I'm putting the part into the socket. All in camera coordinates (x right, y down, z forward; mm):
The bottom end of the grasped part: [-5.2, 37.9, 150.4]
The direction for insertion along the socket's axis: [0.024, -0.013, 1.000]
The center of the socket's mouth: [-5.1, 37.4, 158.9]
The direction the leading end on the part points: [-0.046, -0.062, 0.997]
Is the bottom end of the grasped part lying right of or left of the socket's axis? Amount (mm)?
right, 0.1 mm
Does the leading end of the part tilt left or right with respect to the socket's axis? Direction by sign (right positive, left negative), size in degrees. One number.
-4
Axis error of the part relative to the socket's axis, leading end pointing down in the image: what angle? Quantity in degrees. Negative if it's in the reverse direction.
-3
